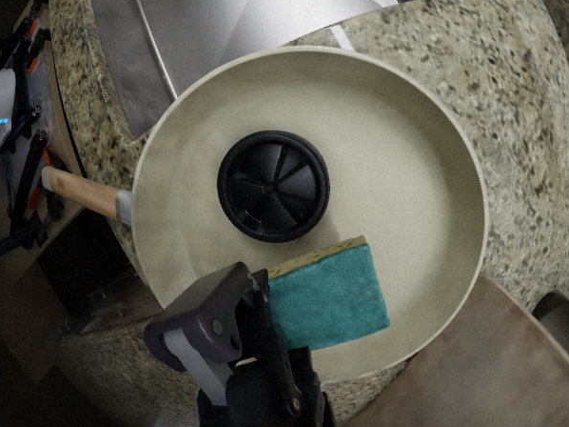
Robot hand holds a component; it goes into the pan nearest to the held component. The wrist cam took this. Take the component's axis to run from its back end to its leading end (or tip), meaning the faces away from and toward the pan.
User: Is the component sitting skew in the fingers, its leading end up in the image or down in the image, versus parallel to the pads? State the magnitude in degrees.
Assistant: up, 1°

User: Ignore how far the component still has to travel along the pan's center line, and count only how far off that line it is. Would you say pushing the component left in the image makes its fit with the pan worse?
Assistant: No

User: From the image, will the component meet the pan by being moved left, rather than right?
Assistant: Yes

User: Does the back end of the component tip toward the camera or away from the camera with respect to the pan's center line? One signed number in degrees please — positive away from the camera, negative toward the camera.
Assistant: 0

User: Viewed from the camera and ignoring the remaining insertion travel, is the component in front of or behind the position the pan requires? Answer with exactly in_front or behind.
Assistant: behind

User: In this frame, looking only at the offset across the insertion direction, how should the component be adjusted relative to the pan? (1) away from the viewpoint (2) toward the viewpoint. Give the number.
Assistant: 2
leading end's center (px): (301, 300)
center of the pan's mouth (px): (301, 266)
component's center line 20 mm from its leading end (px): (298, 318)
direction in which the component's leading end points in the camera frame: [0.12, -0.31, 0.94]
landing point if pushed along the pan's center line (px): (301, 298)
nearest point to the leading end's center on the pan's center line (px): (300, 268)
